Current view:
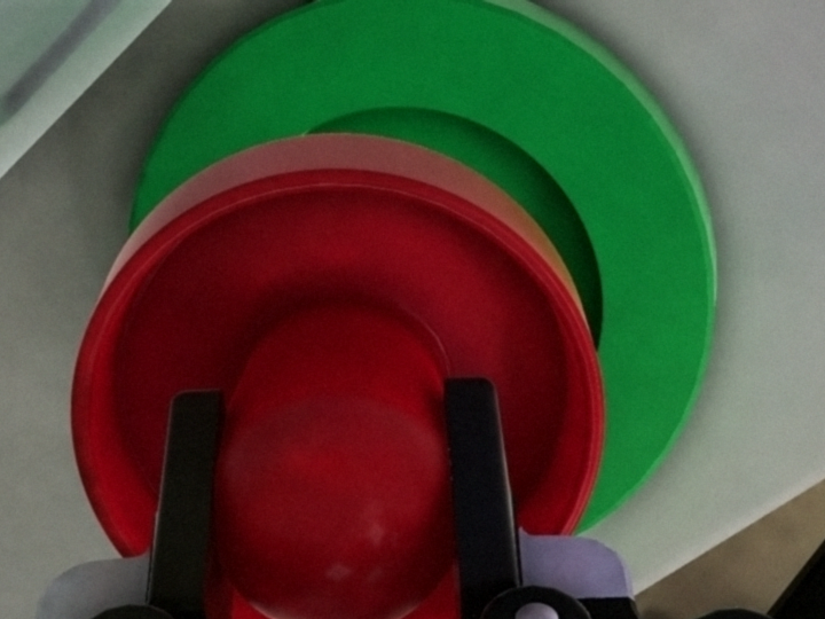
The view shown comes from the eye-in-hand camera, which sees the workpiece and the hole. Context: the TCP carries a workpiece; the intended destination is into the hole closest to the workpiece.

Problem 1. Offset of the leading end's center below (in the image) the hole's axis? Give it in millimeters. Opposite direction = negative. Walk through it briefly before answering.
Leading end at (342, 380), hole at (407, 304)
Gap along the axis ≈ 68.4 mm
Pushed straight in, it lands at (436, 258)
Its miss has a component of 47.3 px up in the image
Scale that way ≈ 4.9 px/mm
Offset = 47.3 / 4.9 = 9.7 mm
So: -9.7

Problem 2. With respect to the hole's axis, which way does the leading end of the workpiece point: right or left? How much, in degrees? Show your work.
Leading end at (342, 380)
50 mm back along its center line: (335, 536)
If it were straight, that would be at (227, 527)
The difference has a component of 103.4 px right
At about 8.16 px/mm, that's 103.4 / 8.16 = 12.7 mm
Its rear end leans asin(12.7 / 50) = 15° that way, so its leading end points left
So: 15° left
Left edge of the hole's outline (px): (222, 291)
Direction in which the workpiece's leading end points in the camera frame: [-0.03, -0.41, 0.91]
